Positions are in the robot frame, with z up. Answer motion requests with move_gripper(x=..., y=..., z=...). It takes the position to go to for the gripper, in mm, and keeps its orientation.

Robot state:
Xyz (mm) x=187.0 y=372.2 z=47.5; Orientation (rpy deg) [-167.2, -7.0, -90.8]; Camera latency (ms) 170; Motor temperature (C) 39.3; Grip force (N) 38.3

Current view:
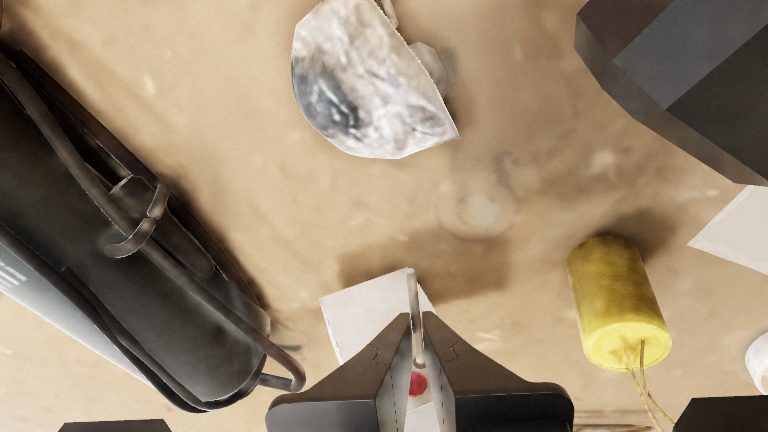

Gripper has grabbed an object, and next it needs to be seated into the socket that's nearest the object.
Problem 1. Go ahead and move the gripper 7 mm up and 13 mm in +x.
move_gripper(x=200.0, y=372.2, z=54.5)
